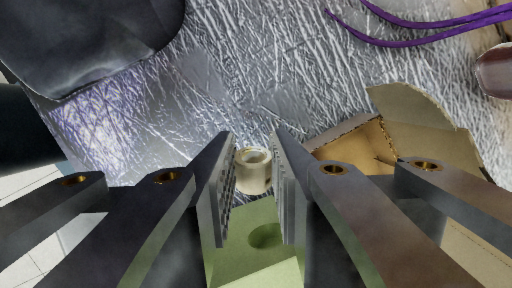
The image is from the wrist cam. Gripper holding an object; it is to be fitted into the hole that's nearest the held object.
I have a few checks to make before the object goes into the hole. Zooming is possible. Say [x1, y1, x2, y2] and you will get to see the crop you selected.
[160, 118, 330, 288]
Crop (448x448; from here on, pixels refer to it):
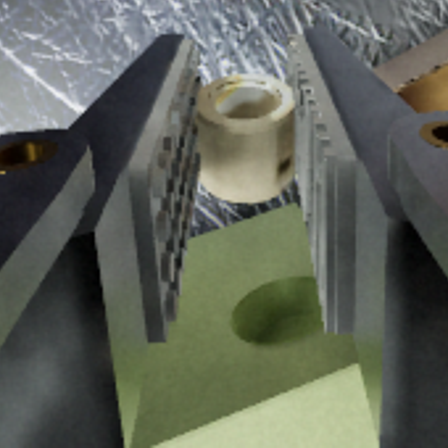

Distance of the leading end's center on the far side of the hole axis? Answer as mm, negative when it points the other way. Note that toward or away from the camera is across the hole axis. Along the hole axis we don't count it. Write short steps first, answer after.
Leading end at (247, 171), hole at (283, 307)
Gap along the axis ≈ 32.3 mm
Pushed straight in, it lands at (288, 320)
Its miss has a component of 13.9 px towards the camera
Scale that way ≈ 2.85 px/mm
Offset = 13.9 / 2.85 = 4.9 mm
Answer: -4.9

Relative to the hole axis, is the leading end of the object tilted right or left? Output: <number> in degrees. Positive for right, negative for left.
-11

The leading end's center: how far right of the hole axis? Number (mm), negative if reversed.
0.2

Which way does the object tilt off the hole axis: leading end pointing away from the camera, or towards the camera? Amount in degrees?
away, 22 degrees

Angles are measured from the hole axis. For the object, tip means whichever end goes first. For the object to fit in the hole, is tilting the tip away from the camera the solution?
No

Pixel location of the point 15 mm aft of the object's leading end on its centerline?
(245, 105)

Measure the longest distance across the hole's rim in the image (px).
111 px

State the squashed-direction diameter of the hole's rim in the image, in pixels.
64 px

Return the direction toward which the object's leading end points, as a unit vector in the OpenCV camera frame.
[0.02, 0.87, 0.49]

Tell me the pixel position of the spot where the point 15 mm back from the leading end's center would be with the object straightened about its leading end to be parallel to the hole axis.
(226, 97)
